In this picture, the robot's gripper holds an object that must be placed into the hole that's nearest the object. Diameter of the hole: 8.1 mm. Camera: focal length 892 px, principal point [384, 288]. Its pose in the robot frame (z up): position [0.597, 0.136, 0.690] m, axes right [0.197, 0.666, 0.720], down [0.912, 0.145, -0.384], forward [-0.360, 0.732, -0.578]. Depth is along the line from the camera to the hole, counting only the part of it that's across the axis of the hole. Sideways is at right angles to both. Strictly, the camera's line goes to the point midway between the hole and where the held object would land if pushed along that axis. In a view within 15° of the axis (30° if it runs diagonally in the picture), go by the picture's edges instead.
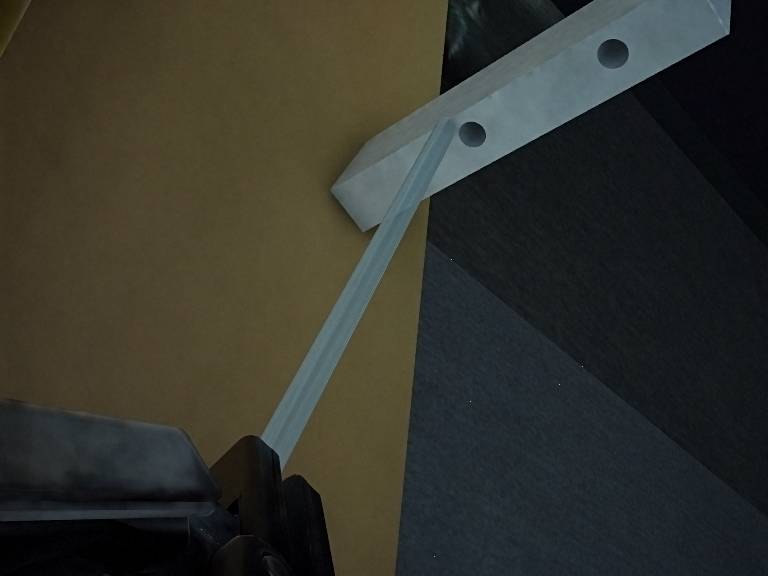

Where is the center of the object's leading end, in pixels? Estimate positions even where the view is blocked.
[446, 126]
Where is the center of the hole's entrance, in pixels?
[472, 134]
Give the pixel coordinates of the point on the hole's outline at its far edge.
[465, 145]
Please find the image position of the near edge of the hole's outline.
[478, 123]
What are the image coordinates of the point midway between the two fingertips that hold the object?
[243, 505]
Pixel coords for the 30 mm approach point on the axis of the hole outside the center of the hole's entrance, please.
[445, 183]
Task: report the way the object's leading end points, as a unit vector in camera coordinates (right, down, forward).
[0.29, -0.57, 0.77]
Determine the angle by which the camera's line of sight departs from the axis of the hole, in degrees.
29°
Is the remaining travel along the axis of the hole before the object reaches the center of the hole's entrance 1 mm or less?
yes
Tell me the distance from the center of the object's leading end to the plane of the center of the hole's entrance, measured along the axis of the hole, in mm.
0.2 mm
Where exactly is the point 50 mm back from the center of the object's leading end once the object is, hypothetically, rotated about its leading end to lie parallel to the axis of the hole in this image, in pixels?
[394, 211]
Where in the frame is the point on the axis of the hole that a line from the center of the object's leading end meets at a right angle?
[472, 134]
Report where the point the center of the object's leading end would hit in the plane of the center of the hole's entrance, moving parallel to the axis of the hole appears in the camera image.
[447, 126]
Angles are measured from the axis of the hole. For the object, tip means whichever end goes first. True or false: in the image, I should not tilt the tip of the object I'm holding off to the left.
True
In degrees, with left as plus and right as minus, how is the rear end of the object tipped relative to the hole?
-2°
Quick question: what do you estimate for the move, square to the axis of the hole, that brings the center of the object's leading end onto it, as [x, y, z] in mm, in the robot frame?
[4.2, 4.4, 4.9]
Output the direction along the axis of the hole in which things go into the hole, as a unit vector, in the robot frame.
[-0.72, 0.69, 0.00]
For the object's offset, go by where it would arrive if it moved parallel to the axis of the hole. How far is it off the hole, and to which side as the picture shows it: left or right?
7.5 mm to the left
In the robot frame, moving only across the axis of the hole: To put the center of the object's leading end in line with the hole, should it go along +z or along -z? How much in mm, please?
+z, 4.9 mm
